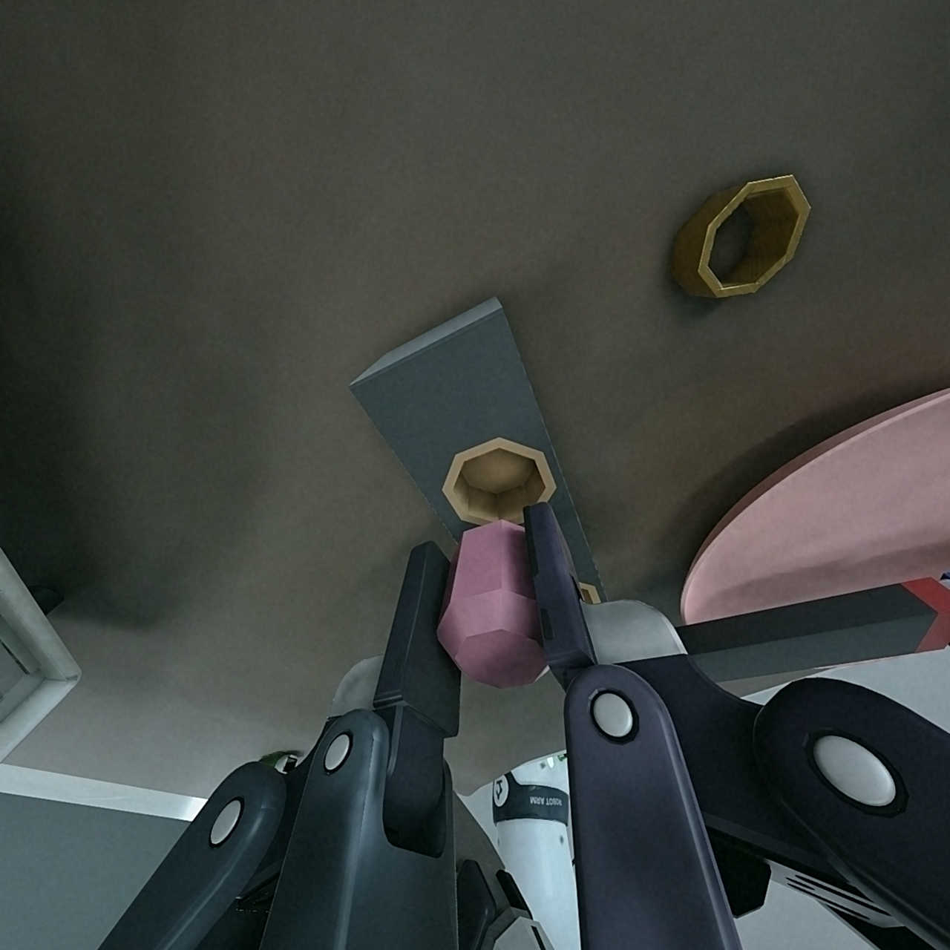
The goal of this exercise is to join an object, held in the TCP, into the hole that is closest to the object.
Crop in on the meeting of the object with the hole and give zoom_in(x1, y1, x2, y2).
zoom_in(330, 400, 650, 720)
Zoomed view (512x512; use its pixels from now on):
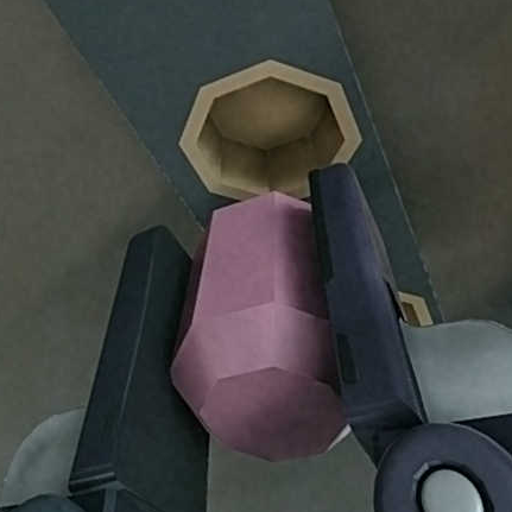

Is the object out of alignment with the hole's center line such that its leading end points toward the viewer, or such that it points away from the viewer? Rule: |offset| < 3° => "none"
away

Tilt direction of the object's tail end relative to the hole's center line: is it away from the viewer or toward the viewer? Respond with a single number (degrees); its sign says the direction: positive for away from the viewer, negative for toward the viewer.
-9

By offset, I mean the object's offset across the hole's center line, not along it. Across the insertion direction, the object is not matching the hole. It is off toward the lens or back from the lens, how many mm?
Back from the lens, 10.2 mm.
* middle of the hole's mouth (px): (269, 142)
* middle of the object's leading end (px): (274, 258)
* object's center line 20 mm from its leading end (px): (273, 351)
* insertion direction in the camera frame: [0.02, -0.56, 0.83]
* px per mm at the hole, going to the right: 4.7
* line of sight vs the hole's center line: 37°
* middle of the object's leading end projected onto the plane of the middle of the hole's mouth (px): (268, 178)
